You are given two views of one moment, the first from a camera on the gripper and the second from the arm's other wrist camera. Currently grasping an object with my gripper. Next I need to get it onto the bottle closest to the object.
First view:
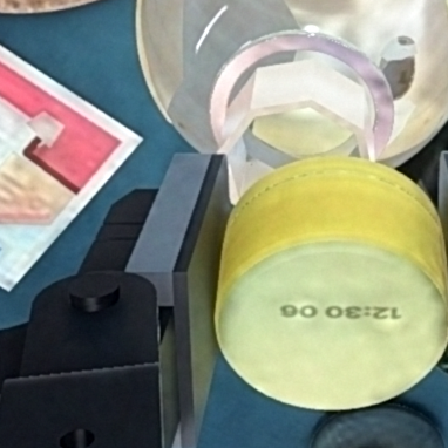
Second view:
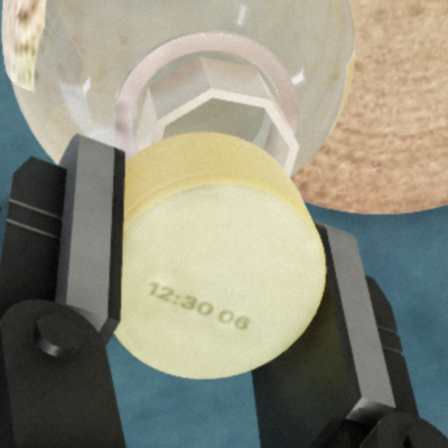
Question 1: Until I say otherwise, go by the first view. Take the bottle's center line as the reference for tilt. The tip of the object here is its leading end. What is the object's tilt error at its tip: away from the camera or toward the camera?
The tip is off by 2° toward the camera.
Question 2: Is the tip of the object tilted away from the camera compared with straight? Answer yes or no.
no
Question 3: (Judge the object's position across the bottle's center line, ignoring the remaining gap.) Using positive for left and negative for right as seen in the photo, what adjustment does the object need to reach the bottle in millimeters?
+6.3 mm
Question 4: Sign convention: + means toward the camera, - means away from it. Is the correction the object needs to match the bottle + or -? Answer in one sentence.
The correction is -.
